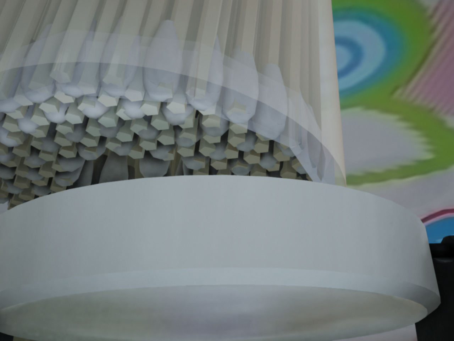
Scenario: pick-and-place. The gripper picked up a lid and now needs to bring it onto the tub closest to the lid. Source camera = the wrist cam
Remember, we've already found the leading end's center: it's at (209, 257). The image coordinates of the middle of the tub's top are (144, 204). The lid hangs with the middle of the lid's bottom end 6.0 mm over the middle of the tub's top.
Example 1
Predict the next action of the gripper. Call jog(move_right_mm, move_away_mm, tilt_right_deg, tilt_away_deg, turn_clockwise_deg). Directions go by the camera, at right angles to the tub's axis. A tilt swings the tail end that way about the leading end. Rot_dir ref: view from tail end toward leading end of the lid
jog(-9.5, -1.4, -6, -5, 0)
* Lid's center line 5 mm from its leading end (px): (210, 295)
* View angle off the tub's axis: 65°
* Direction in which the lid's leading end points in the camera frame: [-0.03, -0.91, 0.41]
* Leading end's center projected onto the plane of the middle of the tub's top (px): (212, 216)
